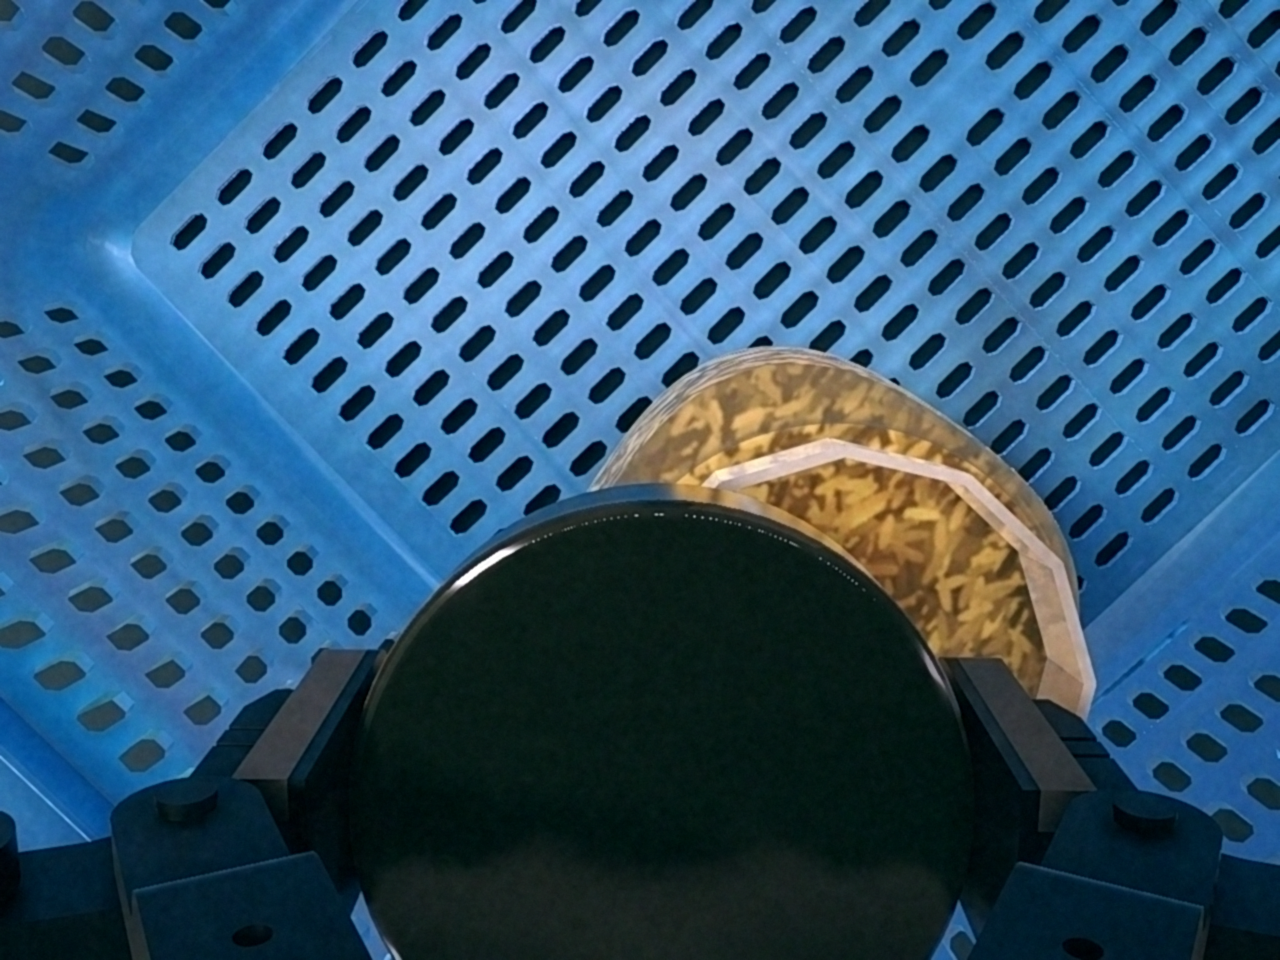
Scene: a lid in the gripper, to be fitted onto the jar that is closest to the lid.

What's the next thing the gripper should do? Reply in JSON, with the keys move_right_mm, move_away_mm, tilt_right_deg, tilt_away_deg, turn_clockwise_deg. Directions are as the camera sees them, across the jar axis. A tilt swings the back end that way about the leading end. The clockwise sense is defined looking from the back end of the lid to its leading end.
{"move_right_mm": 23.3, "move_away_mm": -0.6, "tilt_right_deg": 0, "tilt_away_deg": -1, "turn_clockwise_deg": 0}
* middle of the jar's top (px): (849, 691)
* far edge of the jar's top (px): (911, 918)
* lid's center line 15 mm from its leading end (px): (660, 805)
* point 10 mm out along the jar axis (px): (862, 713)
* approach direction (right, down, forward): [0.01, -0.09, 1.00]
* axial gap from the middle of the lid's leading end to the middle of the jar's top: 4.3 mm
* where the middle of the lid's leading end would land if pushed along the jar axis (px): (659, 748)
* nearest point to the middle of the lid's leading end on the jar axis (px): (854, 700)
